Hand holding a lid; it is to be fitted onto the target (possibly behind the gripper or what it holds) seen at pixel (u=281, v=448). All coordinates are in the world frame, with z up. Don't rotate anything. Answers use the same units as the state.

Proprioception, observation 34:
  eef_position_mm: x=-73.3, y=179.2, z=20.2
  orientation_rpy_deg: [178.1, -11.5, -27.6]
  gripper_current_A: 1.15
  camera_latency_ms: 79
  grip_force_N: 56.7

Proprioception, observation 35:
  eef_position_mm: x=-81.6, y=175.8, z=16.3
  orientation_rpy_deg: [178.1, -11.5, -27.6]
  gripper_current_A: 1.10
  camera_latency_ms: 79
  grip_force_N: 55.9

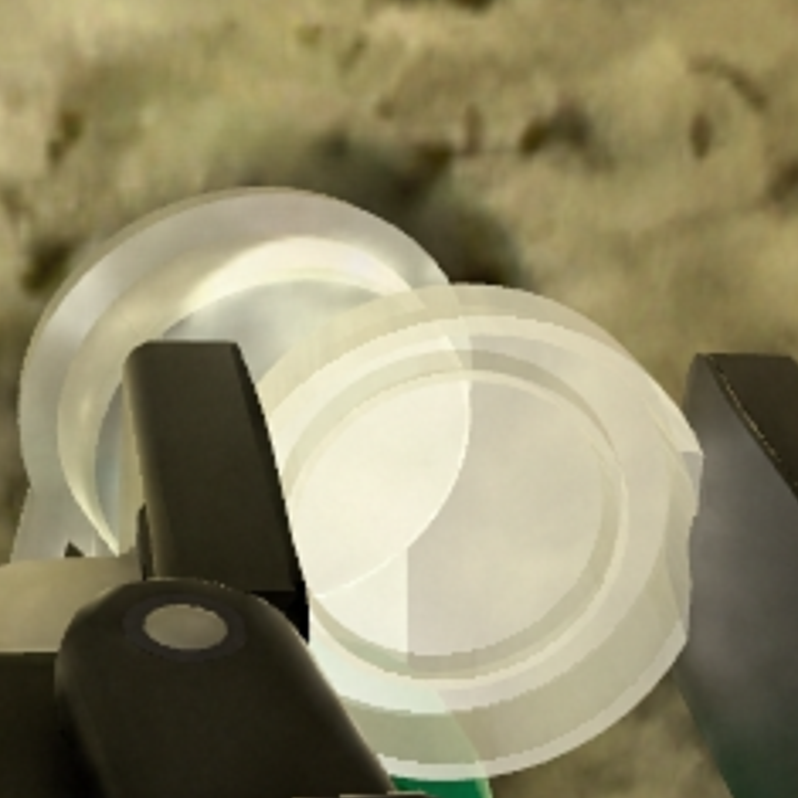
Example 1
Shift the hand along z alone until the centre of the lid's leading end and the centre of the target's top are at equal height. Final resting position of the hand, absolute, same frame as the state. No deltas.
x=-81.6, y=175.8, z=10.2
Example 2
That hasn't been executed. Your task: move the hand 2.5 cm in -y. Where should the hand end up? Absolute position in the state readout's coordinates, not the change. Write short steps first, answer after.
Now at x=-81.6, y=175.8, z=16.3
Move by x=0.0, y=-25.0, z=0.0
x: -81.6 + 0.0 = -81.6
y: 175.8 - 25.0 = 150.8
z: 16.3 + 0.0 = 16.3
=> x=-81.6, y=150.8, z=16.3
